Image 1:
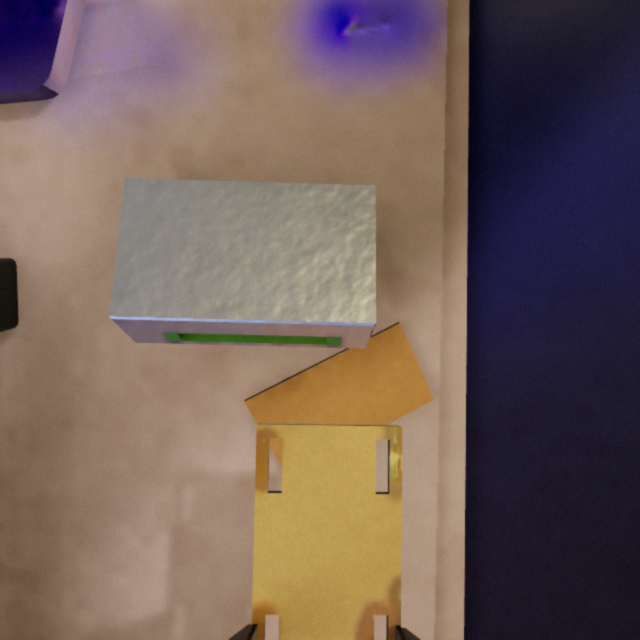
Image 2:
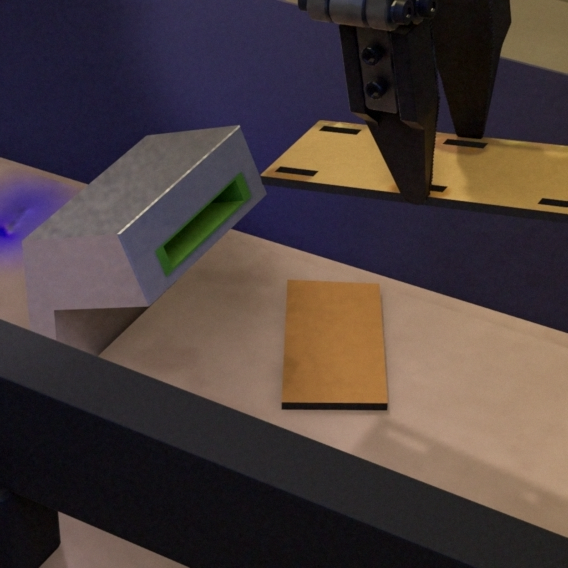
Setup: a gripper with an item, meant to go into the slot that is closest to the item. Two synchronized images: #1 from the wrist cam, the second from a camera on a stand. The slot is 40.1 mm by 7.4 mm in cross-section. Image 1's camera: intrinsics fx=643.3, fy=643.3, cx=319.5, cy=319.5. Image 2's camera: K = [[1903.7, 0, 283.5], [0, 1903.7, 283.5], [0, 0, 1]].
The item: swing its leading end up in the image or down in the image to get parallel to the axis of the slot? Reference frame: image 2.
down

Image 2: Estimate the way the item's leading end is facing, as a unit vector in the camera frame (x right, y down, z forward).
[-0.85, -0.13, 0.51]

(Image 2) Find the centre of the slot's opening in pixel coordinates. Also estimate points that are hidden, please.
(204,222)

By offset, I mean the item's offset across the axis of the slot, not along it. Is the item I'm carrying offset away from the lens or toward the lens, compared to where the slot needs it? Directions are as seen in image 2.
It's offset away from the lens.

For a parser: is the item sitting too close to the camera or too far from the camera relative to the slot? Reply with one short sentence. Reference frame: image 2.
It is too far from the camera.

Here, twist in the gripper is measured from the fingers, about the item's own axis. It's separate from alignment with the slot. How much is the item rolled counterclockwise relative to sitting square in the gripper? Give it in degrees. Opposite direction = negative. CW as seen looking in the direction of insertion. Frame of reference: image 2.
-2

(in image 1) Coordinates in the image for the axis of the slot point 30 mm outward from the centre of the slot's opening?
(247,450)

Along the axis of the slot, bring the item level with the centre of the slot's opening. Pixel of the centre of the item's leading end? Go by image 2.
(228,157)

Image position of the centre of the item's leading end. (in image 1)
(329,424)

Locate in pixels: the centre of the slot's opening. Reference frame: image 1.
(253,339)

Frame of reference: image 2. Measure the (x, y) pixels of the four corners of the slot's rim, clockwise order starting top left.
(163,246), (235,179), (243,200), (172,268)

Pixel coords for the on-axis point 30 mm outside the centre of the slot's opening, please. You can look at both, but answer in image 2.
(283,217)

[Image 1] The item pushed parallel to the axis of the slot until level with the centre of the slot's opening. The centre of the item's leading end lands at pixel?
(331,330)

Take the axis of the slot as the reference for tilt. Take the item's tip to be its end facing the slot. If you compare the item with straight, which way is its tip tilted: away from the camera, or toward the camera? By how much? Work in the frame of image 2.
Toward the camera, 6 degrees

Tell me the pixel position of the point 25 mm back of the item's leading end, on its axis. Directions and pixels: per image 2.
(364,160)

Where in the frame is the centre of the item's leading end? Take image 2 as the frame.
(291,151)

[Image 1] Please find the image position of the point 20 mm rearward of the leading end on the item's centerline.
(328,507)

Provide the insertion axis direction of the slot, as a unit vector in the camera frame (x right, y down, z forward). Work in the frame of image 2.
[-0.79, 0.04, 0.61]

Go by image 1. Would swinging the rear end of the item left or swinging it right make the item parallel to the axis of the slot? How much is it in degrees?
1 degree left
